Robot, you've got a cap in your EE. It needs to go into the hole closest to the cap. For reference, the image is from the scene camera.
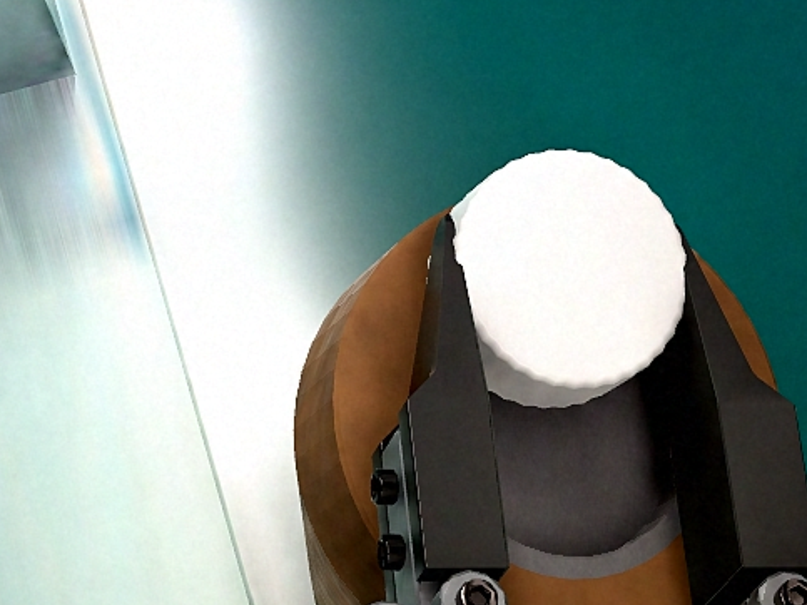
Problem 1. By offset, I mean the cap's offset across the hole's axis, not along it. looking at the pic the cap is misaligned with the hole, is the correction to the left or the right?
to the right
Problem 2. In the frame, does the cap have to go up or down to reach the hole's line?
It has to go down in the frame.
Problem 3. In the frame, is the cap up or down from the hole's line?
It's up from the line in the frame.
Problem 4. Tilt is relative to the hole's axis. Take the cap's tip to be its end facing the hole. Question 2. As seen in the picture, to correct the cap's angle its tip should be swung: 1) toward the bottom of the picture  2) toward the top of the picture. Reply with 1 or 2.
1
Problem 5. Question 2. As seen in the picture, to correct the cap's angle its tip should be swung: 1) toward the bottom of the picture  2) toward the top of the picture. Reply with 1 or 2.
1
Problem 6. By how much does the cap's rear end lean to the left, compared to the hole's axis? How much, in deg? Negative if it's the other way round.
+3.1
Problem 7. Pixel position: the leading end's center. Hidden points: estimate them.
x=541, y=290
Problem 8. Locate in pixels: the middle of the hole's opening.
x=565, y=418
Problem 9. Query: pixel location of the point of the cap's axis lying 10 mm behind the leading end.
x=563, y=274
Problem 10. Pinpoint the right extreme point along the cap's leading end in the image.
x=655, y=299
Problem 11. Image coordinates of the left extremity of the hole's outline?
x=433, y=408
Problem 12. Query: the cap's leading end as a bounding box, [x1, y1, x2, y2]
[426, 173, 655, 408]
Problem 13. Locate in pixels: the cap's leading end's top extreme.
x=541, y=173
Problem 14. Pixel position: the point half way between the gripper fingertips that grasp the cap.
x=555, y=221
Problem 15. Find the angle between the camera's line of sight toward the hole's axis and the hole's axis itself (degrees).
26.5°
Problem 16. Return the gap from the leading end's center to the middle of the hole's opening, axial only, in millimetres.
4 mm
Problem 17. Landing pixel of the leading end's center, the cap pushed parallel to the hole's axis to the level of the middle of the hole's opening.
x=531, y=297
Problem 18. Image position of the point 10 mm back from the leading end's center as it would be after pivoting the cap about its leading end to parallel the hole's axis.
x=566, y=271
